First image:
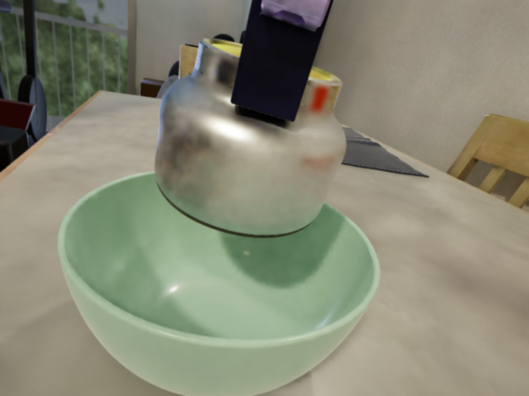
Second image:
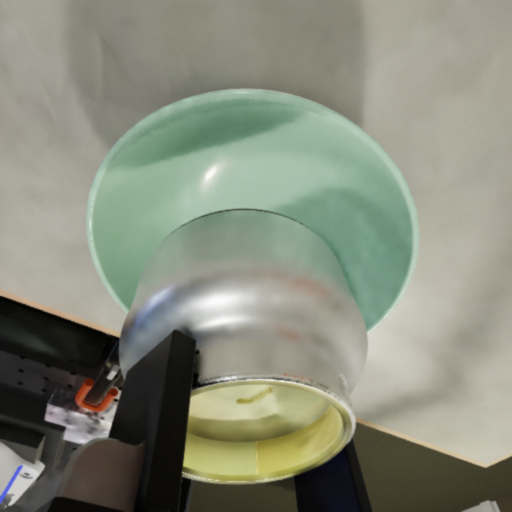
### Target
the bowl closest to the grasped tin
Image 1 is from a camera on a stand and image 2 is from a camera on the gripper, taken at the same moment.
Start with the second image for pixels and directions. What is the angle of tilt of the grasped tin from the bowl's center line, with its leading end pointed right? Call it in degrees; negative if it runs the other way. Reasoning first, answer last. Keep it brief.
Leading end at (242, 291)
50 mm back along its center line: (247, 404)
If it were straight, that would be at (225, 403)
The difference has a component of 21.9 px right
At about 3.35 px/mm, that's 21.9 / 3.35 = 6.5 mm
Its back end leans asin(6.5 / 50) = 7° that way, so its leading end points left
Final answer: -7
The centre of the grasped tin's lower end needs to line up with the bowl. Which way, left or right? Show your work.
Leading end at (242, 291), bowl at (248, 268)
Gap along the axis ≈ 18.8 mm
Pushed straight in, it lands at (247, 264)
Its miss has a component of 1.8 px left
Scale that way ≈ 2.14 px/mm
Offset = 1.8 / 2.14 = 0.8 mm
Final answer: right
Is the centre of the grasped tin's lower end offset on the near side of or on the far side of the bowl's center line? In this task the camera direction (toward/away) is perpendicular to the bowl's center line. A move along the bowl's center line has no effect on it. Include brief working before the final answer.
The second image: leading end at (242, 291), bowl at (248, 268)
The first image: leading end at (239, 187), bowl at (232, 221)
Let g be the gap along the axis, d the offset away from the second image's camera, and s the offset to the right in the second image
s ≈ -0.8 mm
In the second image it looks 10.2 mm out along the axis: 0.61 g + 0.79 d = 10.2
In the first image it looks 17.3 mm out along the axis: 0.88 g - 0.27 d - 0.4 s = 17.3
Solving: g = 18.8 mm, d = -1.6 mm
Final answer: near side
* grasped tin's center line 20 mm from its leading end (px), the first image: (249, 150)
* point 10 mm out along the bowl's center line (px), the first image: (235, 203)
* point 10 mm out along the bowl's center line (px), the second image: (246, 281)
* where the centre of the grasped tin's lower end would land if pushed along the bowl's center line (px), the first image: (234, 219)
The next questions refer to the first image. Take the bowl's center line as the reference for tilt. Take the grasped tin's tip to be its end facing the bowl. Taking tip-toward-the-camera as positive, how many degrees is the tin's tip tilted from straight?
-6 degrees
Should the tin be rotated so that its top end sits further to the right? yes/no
no
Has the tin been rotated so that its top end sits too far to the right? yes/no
yes
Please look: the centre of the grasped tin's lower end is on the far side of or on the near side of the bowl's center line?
far side
